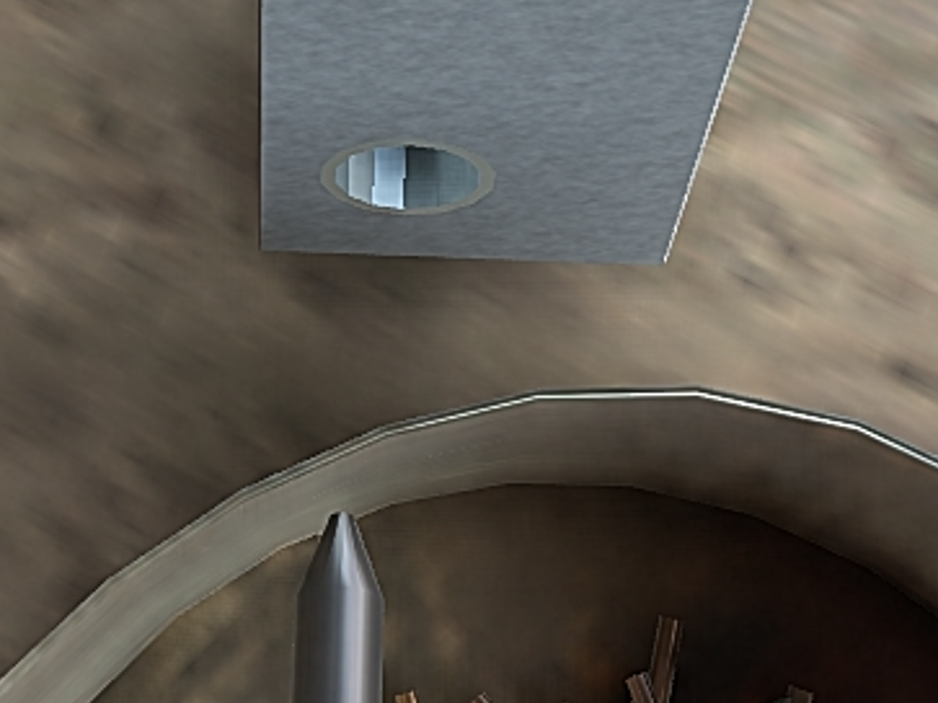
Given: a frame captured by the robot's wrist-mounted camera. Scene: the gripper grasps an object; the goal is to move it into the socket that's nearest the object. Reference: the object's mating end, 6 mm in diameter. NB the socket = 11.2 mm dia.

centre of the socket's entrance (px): (407, 177)
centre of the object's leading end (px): (342, 516)
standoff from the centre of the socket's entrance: 29 mm
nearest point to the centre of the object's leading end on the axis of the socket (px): (405, 555)
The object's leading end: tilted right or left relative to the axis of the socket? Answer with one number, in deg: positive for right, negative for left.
+1
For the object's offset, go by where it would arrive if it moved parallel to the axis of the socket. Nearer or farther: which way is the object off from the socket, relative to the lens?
Nearer
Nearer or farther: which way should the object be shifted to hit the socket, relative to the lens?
Farther
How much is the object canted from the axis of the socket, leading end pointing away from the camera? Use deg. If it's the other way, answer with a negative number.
+1
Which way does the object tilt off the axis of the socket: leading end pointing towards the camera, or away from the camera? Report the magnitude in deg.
away, 1°
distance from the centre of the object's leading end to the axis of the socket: 9 mm
